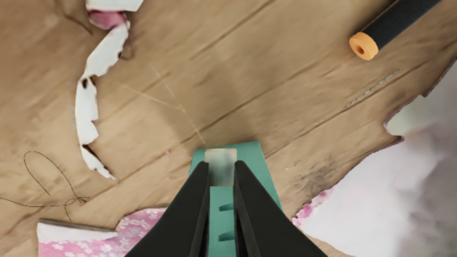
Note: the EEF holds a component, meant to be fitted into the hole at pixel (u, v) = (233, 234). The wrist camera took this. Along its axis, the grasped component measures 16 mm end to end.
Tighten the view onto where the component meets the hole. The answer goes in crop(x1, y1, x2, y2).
crop(140, 77, 320, 257)
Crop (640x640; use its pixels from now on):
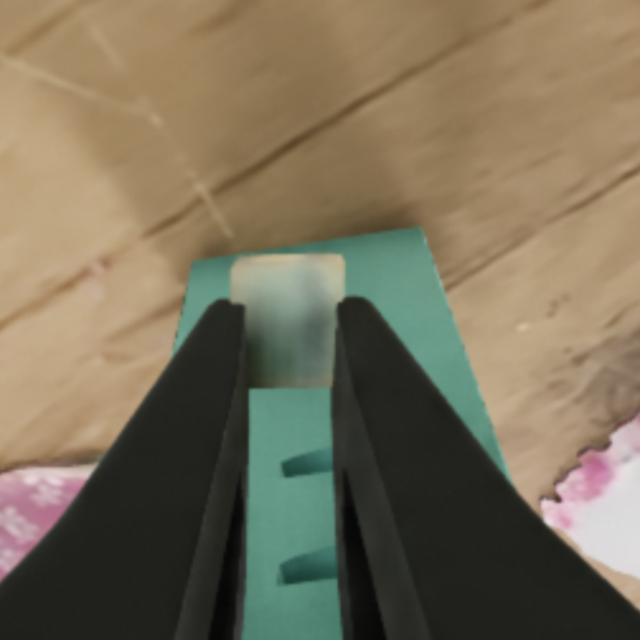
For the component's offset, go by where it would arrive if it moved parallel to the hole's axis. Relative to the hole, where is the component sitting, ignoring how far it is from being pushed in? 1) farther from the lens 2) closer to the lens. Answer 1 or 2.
2
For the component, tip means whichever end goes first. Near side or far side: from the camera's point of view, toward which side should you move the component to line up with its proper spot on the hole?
Far side
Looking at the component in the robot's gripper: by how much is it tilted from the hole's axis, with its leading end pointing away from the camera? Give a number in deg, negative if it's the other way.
11.5
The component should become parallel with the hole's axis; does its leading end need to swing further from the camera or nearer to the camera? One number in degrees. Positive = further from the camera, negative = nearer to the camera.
-11.5
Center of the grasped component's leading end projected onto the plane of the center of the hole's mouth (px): (337, 631)
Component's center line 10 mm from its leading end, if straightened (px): (269, 296)
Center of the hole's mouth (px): (333, 561)
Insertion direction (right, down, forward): [0.15, 0.91, 0.39]
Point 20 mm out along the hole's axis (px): (309, 438)
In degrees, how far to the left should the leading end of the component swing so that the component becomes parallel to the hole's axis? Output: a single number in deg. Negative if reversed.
-8.2
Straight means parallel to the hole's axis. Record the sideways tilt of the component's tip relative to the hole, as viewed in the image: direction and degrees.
Left, 8.2°
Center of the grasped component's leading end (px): (287, 383)
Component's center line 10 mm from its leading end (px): (287, 307)
